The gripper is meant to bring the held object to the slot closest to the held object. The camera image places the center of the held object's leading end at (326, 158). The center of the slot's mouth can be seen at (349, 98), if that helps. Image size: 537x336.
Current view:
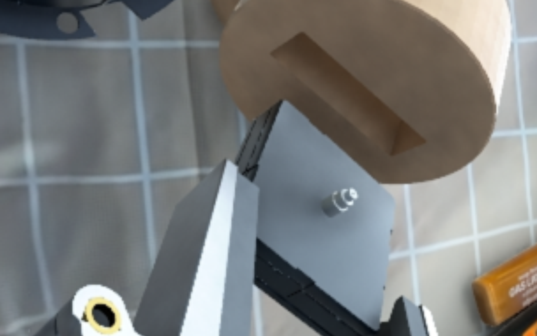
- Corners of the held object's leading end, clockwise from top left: (253, 118), (283, 95), (397, 198), (365, 215)
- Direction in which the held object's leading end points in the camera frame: [0.19, -0.60, 0.78]
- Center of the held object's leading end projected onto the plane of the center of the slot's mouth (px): (339, 127)
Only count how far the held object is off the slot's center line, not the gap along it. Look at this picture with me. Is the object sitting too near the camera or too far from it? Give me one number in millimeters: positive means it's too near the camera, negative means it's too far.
-17.0 mm
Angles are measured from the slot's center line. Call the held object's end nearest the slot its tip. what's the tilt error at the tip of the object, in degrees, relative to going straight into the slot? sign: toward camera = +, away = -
-14°
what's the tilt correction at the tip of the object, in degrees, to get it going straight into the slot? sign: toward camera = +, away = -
+14°
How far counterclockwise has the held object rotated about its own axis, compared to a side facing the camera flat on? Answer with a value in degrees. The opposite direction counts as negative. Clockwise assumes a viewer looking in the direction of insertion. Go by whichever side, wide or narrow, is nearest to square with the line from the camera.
-34
